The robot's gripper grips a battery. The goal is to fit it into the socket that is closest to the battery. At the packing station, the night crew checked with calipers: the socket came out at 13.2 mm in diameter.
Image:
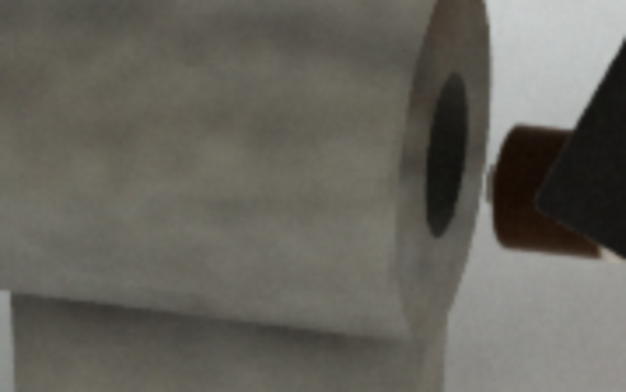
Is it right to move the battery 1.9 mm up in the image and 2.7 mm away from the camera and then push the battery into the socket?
Not yet. That move goes the wrong way. Move the battery 1.9 mm up in the image and 2.7 mm towards the camera. Then guide it straight in.

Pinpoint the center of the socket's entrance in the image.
(447, 155)

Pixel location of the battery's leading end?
(489, 184)

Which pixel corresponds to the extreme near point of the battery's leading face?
(475, 182)

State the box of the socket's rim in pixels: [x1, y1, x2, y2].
[425, 72, 467, 237]

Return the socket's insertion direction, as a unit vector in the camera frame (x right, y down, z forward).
[-0.99, -0.12, 0.01]

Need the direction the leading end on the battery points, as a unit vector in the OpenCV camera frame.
[-0.99, -0.11, 0.03]

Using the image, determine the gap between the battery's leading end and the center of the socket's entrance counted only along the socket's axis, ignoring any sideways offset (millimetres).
3.1 mm

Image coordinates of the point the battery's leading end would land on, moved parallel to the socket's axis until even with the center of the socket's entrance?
(451, 179)
